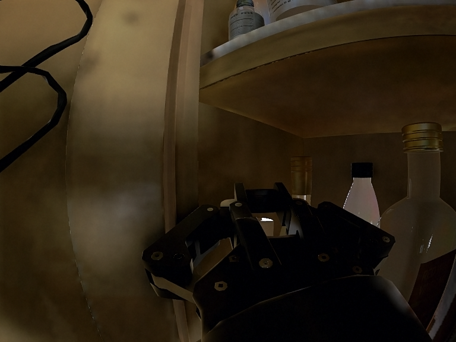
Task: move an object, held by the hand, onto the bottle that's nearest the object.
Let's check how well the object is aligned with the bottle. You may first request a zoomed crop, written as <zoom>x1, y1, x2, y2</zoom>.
<zoom>210, 140, 310, 240</zoom>
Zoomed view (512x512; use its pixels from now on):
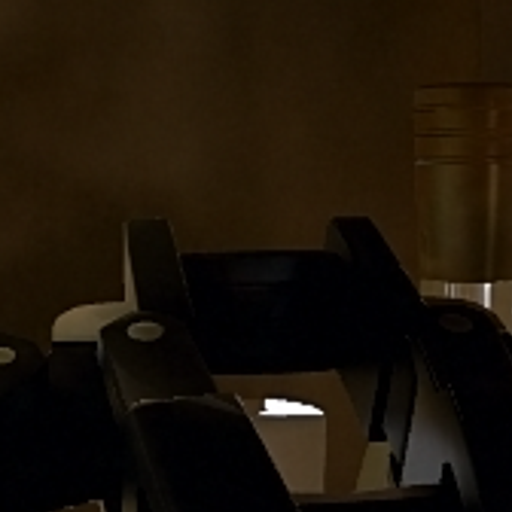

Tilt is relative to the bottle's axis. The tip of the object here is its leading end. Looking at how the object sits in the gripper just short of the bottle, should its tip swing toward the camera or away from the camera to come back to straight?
Its tip should swing 8° away from the camera.

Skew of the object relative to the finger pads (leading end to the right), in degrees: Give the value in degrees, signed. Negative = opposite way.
0
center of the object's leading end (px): [253, 369]
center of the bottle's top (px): [250, 417]
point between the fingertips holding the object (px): [246, 272]
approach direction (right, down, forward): [0.01, 1.00, 0.00]
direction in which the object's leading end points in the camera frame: [0.00, 0.99, -0.14]
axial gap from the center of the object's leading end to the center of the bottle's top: 8 mm
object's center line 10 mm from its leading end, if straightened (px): [254, 309]
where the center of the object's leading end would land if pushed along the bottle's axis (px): [252, 417]
